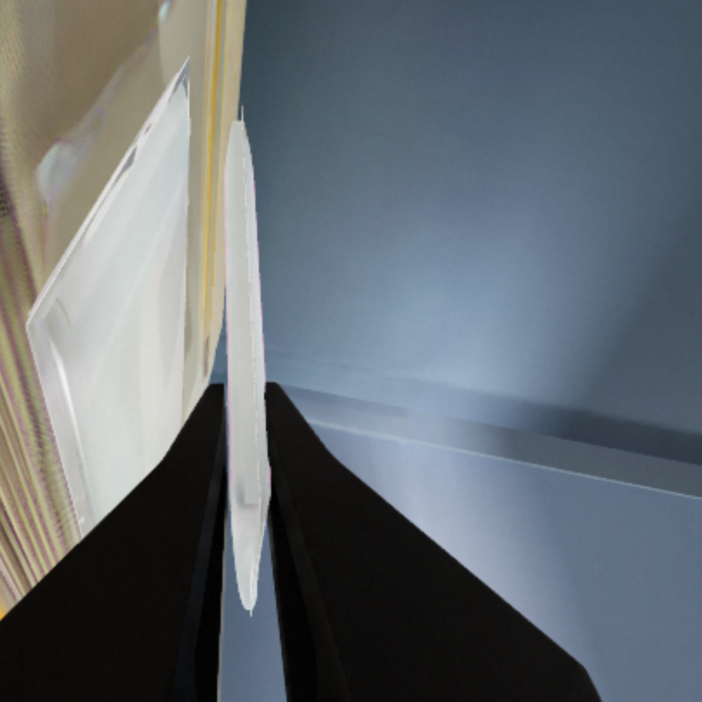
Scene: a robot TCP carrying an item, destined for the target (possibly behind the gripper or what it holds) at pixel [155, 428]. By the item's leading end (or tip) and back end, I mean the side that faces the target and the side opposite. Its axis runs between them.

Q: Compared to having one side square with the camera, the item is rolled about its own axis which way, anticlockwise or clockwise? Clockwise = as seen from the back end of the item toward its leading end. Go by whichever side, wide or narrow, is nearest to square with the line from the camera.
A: clockwise

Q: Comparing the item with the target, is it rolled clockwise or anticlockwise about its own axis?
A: anticlockwise

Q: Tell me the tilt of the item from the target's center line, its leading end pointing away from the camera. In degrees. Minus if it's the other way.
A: 0

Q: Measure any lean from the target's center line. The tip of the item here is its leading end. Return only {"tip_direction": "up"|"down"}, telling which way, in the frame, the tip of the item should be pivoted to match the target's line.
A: {"tip_direction": "up"}

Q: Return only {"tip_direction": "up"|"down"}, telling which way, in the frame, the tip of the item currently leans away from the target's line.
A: {"tip_direction": "down"}

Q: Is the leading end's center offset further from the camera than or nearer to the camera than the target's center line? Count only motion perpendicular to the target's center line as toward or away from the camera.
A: further

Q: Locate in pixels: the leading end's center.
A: (232, 445)

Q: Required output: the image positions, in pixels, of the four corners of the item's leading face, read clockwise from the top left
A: (218, 163), (235, 423), (240, 609), (222, 512)

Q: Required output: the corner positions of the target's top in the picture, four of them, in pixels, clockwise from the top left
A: (193, 91), (182, 458), (129, 652), (69, 333)

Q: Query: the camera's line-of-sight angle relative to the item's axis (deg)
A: 89°

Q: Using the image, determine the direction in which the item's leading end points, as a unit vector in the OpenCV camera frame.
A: [-1.00, 0.03, 0.00]

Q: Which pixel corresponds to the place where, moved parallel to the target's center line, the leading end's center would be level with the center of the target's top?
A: (162, 432)

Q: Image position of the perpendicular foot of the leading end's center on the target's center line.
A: (231, 443)
